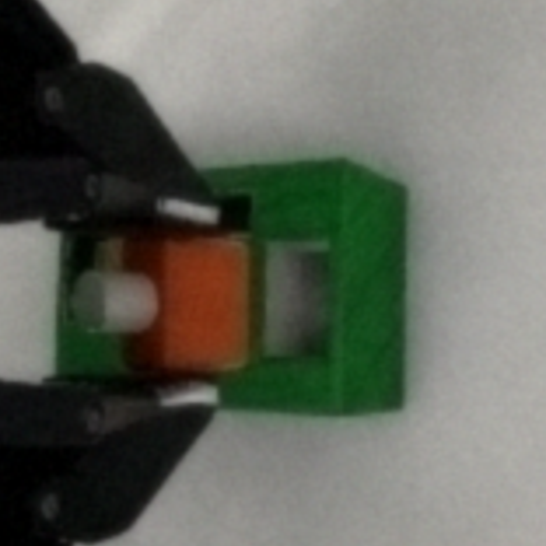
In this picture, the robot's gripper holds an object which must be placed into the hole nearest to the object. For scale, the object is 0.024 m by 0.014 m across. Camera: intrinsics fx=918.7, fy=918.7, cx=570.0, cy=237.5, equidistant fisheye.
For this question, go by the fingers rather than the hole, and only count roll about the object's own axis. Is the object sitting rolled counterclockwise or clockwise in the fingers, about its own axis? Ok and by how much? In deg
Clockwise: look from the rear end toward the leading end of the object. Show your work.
Across its leading end, its midline runs from x=227, y=363 to x=228, y=245
Square in the fingers, that would run from x=227, y=363 to x=228, y=245
So it's rolled about 0°
Final answer: 0°

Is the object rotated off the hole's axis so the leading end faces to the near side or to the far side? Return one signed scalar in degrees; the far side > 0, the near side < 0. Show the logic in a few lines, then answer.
If it were straight, the object would be seen about 35° from end-on
It's seen about 41° from end-on
Its rear end leans 41 - 35 = 6° to the far side, so its leading end points to the near side
Final answer: -6

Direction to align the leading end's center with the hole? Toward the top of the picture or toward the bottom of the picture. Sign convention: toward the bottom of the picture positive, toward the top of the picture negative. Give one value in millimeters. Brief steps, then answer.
Leading end at x=227, y=304, hole at x=294, y=299
Gap along the axis ≈ 26.2 mm
Pushed straight in, it lands at x=294, y=313
Its miss has a component of 13.6 px toward the bottom of the picture
Scale that way ≈ 4.53 px/mm
Offset = 13.6 / 4.53 = 3.0 mm
Final answer: -3.0

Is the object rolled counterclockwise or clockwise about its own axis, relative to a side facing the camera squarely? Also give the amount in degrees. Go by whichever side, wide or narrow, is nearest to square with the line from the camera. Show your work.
Across its leading end, its midline runs from x=227, y=363 to x=228, y=245
Square to the camera, that would run from x=227, y=363 to x=228, y=245
So it's rolled about 0°
Final answer: 0°

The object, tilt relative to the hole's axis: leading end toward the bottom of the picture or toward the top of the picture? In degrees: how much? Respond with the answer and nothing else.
4° up

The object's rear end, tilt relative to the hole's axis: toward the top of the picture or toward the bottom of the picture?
Down
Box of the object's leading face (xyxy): [203, 244, 253, 365]
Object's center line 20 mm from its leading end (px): x=155, y=303
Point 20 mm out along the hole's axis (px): x=245, y=291
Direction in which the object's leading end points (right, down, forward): [0.34, 0.07, 0.94]
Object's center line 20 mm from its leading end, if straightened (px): x=165, y=296
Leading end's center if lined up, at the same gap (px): x=227, y=289
